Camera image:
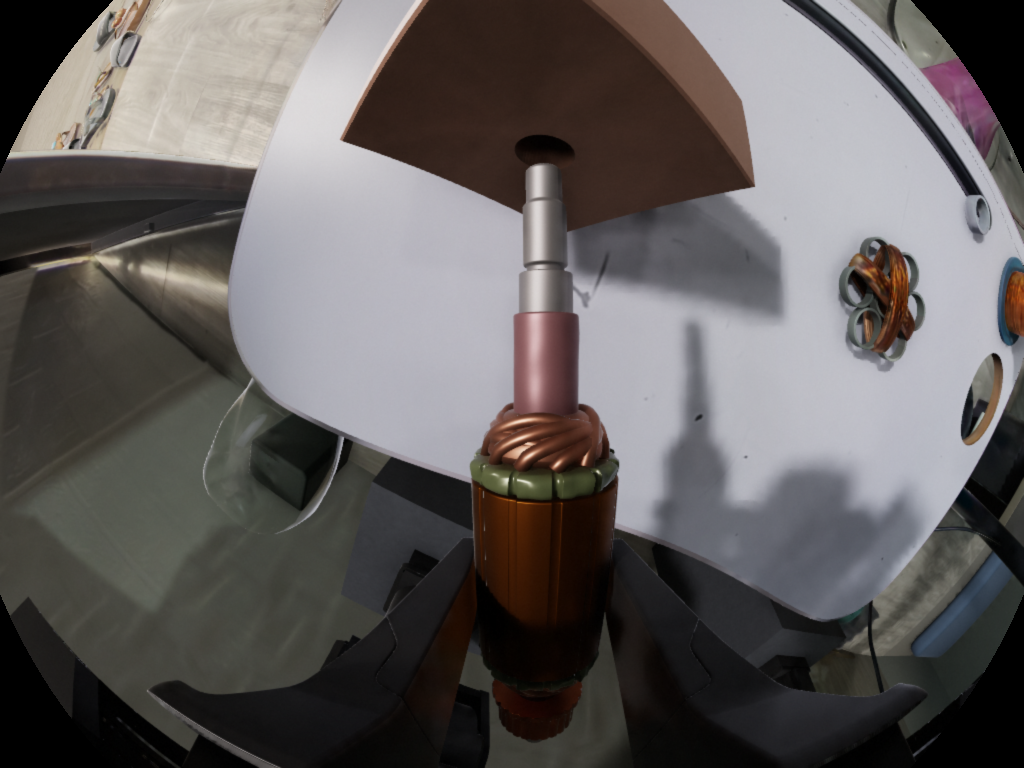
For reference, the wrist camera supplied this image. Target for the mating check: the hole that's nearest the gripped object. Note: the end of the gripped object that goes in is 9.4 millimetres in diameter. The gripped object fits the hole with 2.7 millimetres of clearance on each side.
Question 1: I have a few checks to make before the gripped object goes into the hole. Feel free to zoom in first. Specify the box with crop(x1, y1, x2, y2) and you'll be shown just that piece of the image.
crop(440, 100, 700, 360)
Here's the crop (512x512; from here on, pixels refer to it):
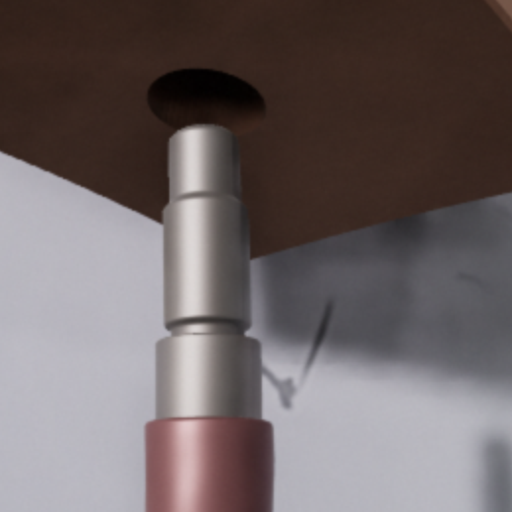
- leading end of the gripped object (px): (203,136)
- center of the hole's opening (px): (206,105)
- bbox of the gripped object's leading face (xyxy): [168, 120, 238, 150]
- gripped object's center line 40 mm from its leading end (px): (208,487)
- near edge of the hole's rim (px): (212,69)
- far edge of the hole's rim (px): (201,136)
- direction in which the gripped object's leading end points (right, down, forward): [0.00, -1.00, -0.10]
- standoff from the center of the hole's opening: 0.81 cm
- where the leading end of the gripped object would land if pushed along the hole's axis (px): (212,83)
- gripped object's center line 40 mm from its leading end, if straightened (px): (148,479)

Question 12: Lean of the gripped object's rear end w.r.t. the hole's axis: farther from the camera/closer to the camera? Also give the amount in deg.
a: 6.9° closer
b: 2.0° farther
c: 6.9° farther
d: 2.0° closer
c

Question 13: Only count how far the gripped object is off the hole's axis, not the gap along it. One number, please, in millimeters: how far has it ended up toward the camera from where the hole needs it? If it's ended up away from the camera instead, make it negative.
+4.7 mm

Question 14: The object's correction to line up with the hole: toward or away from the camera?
Away

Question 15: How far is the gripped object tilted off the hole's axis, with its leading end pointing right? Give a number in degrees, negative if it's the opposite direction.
-9.2

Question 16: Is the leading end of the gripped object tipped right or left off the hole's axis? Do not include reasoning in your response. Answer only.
left
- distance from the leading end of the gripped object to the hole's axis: 0.47 cm
